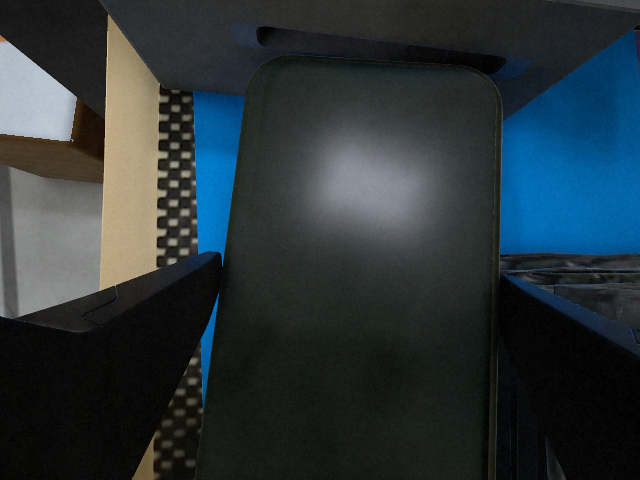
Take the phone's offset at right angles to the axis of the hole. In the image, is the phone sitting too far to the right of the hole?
No
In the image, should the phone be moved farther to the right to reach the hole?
Yes
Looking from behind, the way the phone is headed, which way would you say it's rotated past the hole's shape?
Counterclockwise.
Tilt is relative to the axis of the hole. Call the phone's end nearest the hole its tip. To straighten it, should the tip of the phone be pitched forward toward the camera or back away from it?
The tip should be pitched forward toward the camera.
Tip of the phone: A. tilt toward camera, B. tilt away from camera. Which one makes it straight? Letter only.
A
